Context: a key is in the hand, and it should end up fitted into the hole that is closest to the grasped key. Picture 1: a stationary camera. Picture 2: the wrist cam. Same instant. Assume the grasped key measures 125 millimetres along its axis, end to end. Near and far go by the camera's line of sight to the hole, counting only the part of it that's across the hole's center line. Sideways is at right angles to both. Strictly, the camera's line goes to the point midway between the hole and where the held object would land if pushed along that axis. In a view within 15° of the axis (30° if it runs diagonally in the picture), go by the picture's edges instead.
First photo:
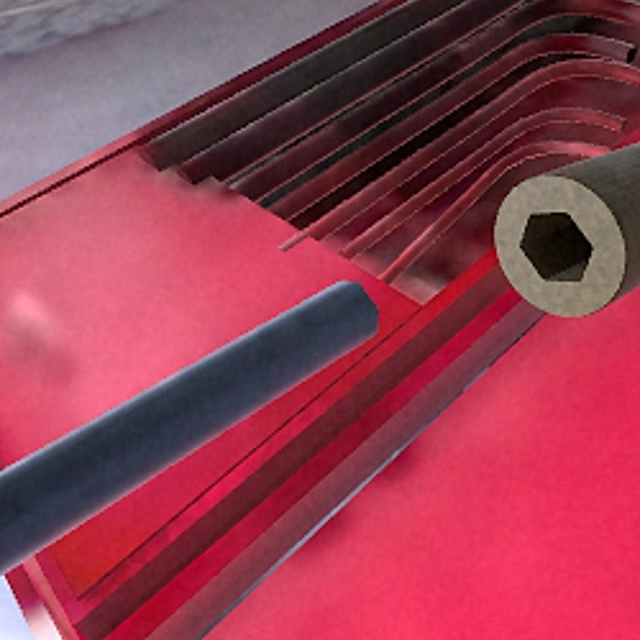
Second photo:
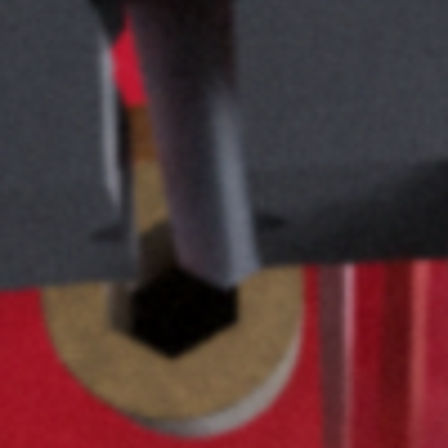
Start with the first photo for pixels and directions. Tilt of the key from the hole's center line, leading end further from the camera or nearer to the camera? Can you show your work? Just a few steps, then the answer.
If it were straight, the key would be seen about 52° from end-on
It's seen about 58° from end-on
Its tail end leans 58 - 52 = 6° further from the camera, so its leading end points nearer to the camera
So: Nearer
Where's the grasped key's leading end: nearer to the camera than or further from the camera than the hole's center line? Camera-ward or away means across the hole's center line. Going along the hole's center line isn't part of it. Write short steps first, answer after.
Leading end at x=358, y=306, hole at x=554, y=247
Gap along the axis ≈ 27.6 mm
Pushed straight in, it lands at x=524, y=237
Its miss has a component of 23.4 px further from the camera
Scale that way ≈ 6.97 px/mm
Offset = 23.4 / 6.97 = 3.4 mm
So: Further
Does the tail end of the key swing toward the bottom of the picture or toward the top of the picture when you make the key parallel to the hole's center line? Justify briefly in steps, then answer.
Leading end at x=358, y=306
30 mm back along its center line: x=52, y=494
If it were straight, that would be at x=38, y=440
The difference has a component of 55.6 px toward the bottom of the picture
At about 14.58 px/mm, that's 55.6 / 14.58 = 3.8 mm
Its tail end leans asin(3.8 / 30) = 7° that way, so its leading end points toward the top of the picture
So: Up
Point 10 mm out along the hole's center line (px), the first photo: x=504, y=270
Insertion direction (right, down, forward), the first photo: [0.74, -0.22, 0.63]
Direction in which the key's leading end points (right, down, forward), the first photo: [0.74, -0.37, 0.56]
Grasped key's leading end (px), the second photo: x=225, y=237
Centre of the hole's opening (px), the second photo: x=171, y=288
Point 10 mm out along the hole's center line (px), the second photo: x=166, y=277
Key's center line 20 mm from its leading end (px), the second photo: x=208, y=140
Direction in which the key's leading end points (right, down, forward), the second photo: [0.02, 0.33, 0.94]
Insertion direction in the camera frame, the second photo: [-0.01, 0.17, 0.99]
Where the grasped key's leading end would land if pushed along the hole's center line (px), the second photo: x=233, y=273
